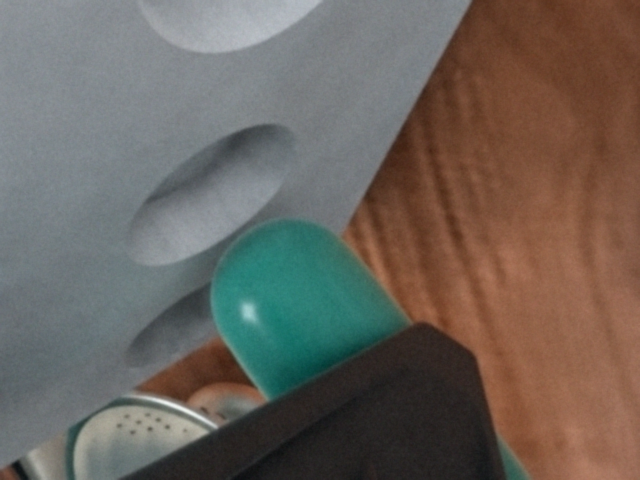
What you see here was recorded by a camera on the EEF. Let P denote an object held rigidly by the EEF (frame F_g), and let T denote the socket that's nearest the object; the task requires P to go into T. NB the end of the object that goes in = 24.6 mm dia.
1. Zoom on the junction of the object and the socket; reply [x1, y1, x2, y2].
[20, 30, 360, 370]
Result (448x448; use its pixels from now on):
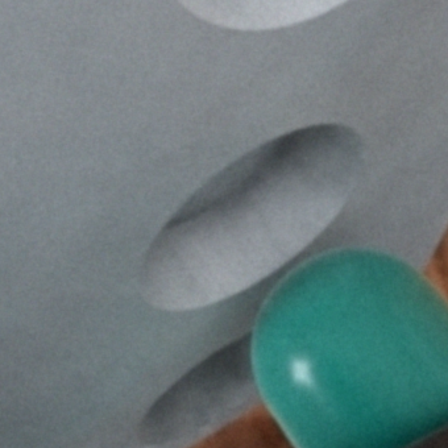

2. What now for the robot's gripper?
Swing the object's rear end 15° closer to the camera, pivoting on its leading end. Move the object 10.2 mm closer to the camera. Then slide it straight in.

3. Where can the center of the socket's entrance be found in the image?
(259, 222)

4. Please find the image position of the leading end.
(293, 269)

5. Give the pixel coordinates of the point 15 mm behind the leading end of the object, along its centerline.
(369, 368)

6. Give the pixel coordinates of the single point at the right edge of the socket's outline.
(364, 142)

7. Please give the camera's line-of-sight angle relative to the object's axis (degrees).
85

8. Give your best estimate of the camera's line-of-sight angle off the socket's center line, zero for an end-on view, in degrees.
66

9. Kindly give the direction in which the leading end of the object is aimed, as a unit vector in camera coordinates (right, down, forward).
[-0.62, -0.79, 0.01]

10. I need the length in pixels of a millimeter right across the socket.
9.2

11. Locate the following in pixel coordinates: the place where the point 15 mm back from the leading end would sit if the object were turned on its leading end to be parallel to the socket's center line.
(368, 366)

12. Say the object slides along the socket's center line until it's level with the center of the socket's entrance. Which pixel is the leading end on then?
(278, 251)
